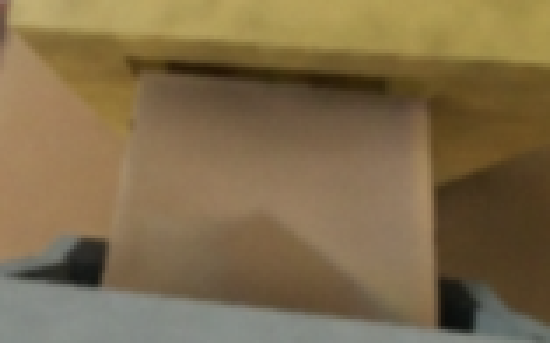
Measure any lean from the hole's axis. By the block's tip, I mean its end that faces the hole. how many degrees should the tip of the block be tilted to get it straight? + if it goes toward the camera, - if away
+8°
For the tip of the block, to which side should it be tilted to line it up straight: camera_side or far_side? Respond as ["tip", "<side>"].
["tip", "camera_side"]
